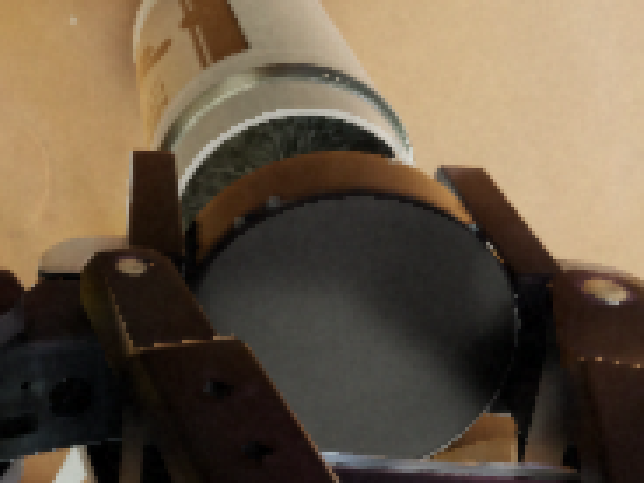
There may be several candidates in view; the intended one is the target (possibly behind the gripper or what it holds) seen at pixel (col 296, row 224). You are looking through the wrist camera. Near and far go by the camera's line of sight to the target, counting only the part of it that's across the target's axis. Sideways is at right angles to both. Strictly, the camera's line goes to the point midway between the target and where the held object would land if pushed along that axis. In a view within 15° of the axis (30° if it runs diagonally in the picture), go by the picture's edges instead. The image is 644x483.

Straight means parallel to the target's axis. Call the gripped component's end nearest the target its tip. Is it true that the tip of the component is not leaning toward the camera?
Yes
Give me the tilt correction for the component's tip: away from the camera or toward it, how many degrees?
Toward the camera, 3°
